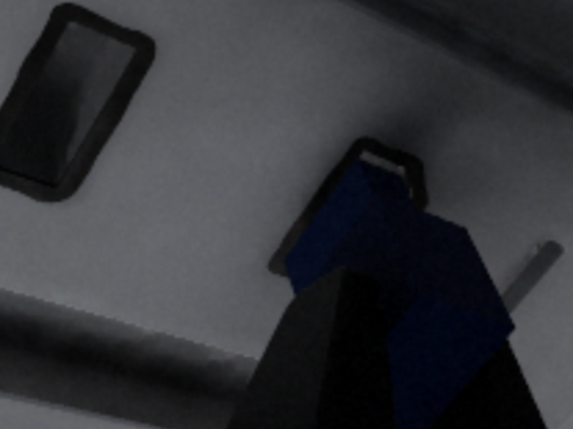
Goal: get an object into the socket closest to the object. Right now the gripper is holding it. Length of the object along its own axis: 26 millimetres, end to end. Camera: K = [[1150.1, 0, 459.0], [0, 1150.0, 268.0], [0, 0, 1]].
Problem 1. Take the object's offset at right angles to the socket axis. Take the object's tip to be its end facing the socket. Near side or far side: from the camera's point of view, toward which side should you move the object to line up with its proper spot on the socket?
Far side
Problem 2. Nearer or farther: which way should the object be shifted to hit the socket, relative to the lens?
Farther
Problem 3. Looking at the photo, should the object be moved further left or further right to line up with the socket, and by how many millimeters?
Further right, 0.8 mm
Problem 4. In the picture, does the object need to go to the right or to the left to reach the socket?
It needs to go to the right.
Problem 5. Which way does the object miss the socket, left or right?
left
